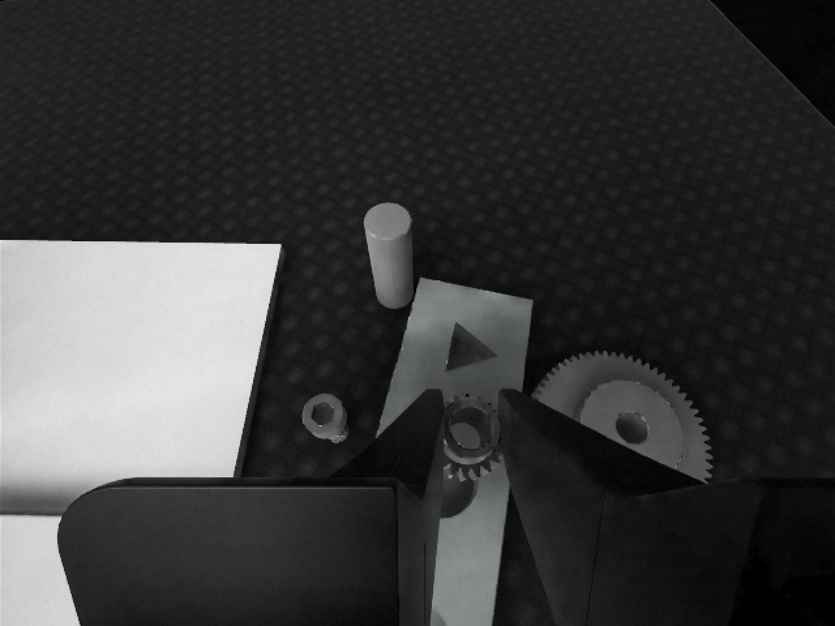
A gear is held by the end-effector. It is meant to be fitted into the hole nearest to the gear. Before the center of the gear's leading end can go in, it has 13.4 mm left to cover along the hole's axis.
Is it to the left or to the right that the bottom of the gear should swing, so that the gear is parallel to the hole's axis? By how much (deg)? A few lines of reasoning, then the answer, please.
Bottom at [462, 440]
20 mm back along its center line: [470, 427]
If it were straight, that would be at [469, 425]
The difference has a component of 1.0 px to the right
At about 3.96 px/mm, that's 1.0 / 3.96 = 0.3 mm
Its upper end leans asin(0.3 / 20) = 1° that way, so its bottom points to the left
Final answer: 1° right
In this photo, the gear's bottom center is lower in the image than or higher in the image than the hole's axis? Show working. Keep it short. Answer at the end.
Bottom at [462, 440], hole at [440, 476]
Gap along the axis ≈ 13.4 mm
Pushed straight in, it lands at [458, 448]
Its miss has a component of 28.2 px toward the top of the picture
Scale that way ≈ 3.29 px/mm
Offset = 28.2 / 3.29 = 8.6 mm
Final answer: higher
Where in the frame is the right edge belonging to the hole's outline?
[478, 476]
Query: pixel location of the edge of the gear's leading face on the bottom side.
[464, 481]
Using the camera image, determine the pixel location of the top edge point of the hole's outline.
[439, 437]
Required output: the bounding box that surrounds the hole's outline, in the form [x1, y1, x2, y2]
[403, 437, 478, 518]
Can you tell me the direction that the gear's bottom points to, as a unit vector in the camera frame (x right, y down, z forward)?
[-0.01, 0.44, 0.90]
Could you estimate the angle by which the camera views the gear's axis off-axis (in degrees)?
11
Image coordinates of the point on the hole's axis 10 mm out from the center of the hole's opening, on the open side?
[442, 472]
